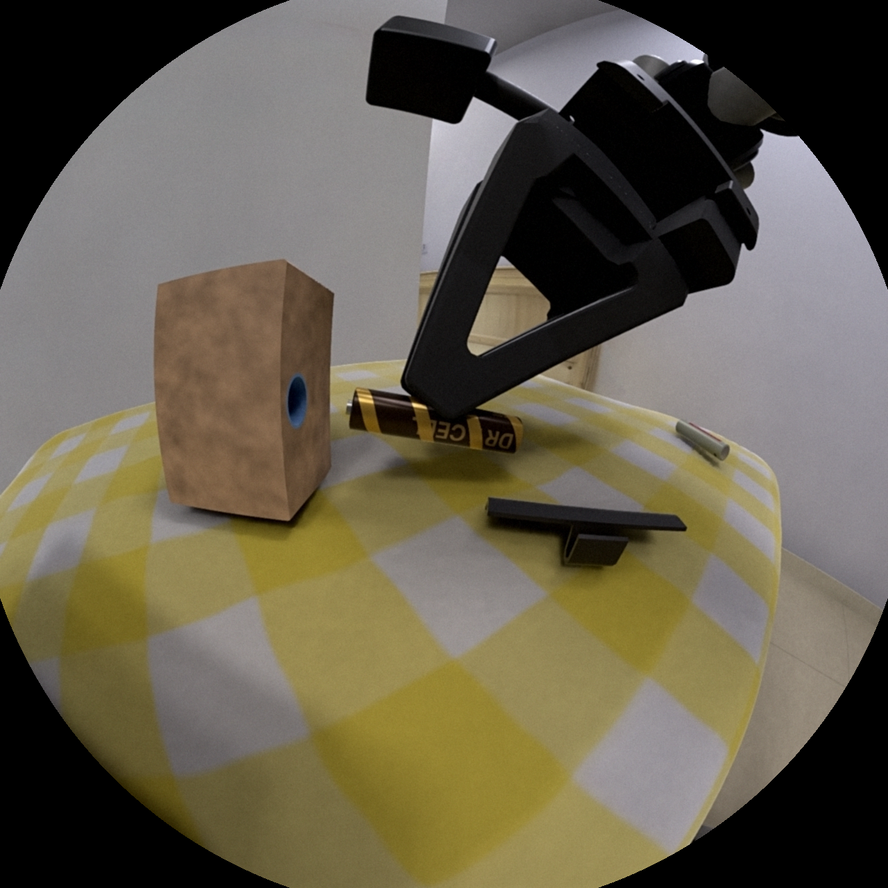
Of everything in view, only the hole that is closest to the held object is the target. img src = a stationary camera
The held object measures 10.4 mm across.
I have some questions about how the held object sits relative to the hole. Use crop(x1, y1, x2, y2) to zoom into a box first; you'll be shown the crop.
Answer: crop(250, 250, 540, 540)
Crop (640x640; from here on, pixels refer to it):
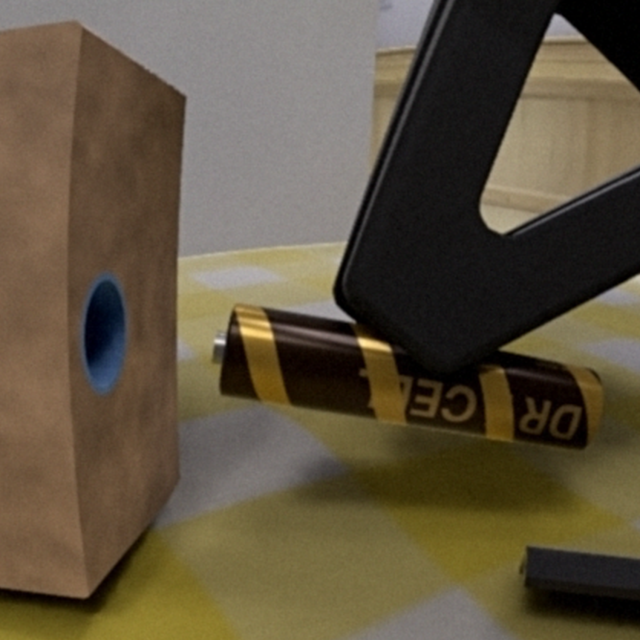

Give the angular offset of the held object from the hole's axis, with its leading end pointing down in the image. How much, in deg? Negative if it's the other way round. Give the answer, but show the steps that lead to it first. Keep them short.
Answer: Leading end at (214, 347)
30 mm back along its center line: (475, 390)
If it were straight, that would be at (491, 359)
The difference has a component of 33.7 px down in the image
At about 8.95 px/mm, that's 33.7 / 8.95 = 3.8 mm
Its rear end leans asin(3.8 / 30) = 7° that way, so its leading end points up in the image
=> -7

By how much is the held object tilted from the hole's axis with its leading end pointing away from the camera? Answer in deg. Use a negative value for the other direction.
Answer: -11

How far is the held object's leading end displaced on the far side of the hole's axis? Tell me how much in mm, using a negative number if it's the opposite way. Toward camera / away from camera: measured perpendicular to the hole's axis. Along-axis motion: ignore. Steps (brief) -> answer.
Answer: Leading end at (214, 347), hole at (105, 333)
Gap along the axis ≈ 12.6 mm
Pushed straight in, it lands at (108, 344)
Its miss has a component of 3.3 px away from the camera
Scale that way ≈ 3.37 px/mm
Offset = 3.3 / 3.37 = 1.0 mm
=> +1.0

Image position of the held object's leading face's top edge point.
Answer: (222, 302)

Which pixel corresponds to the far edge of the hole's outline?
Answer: (124, 334)

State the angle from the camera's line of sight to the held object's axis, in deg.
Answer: 87°

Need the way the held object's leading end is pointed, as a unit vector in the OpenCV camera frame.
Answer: [-0.95, -0.15, -0.26]

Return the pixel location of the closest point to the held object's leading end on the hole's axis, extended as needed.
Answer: (212, 335)
